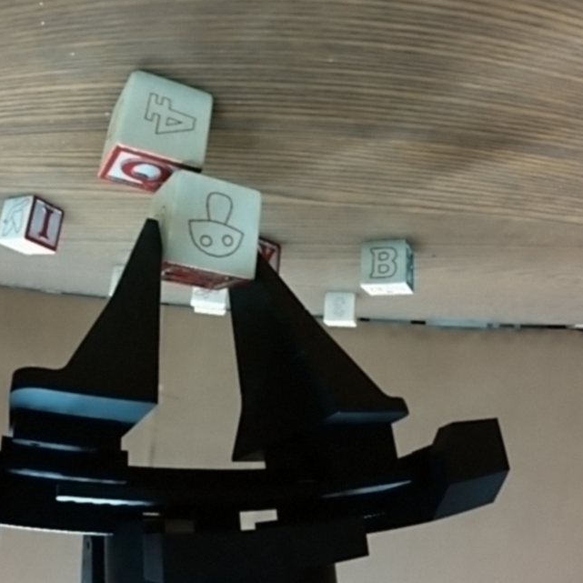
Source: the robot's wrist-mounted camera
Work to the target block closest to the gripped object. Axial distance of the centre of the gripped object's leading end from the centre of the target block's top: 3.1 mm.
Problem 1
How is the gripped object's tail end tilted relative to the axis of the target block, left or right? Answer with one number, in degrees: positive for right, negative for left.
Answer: 0
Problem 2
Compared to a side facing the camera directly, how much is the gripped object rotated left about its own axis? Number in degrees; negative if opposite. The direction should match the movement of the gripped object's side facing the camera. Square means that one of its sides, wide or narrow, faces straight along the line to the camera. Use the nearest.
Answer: -20
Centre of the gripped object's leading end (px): (204, 193)
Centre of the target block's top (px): (147, 174)
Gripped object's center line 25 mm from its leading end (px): (195, 264)
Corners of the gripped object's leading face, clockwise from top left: (178, 167), (264, 191), (225, 214), (151, 196)
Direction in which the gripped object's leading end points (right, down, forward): [0.11, -0.96, 0.26]
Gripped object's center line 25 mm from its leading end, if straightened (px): (195, 263)
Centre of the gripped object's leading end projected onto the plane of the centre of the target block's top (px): (205, 185)
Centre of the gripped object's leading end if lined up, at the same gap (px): (145, 182)
